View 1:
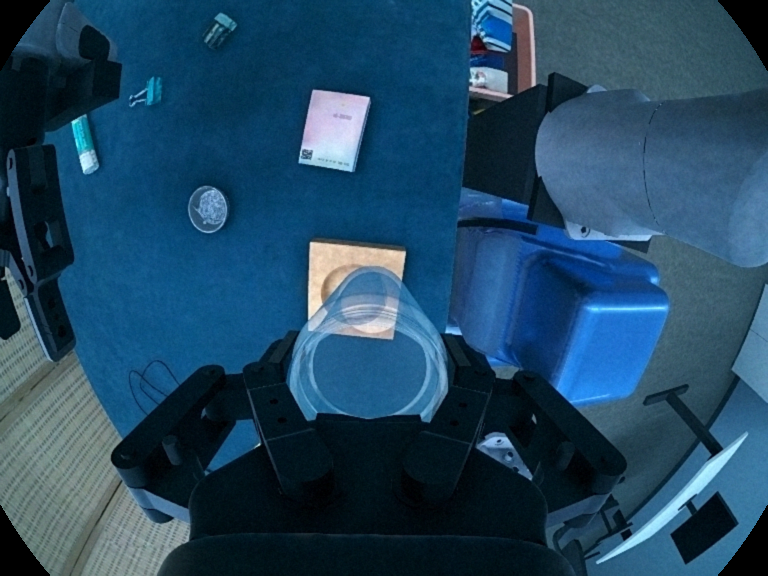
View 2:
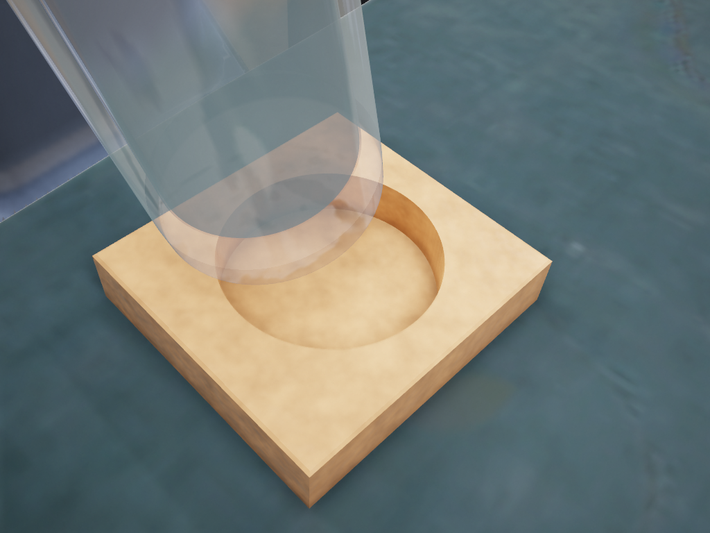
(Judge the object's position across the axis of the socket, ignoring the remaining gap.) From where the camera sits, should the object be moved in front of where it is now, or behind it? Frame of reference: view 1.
behind
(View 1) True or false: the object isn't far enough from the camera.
True
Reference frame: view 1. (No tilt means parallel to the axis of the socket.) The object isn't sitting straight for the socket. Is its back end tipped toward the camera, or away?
Toward
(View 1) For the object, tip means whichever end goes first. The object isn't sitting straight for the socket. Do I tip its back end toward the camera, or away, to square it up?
Away
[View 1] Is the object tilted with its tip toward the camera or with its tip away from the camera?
It's tilted 14° with its tip away from the camera.
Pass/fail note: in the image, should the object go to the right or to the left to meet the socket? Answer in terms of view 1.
To the left
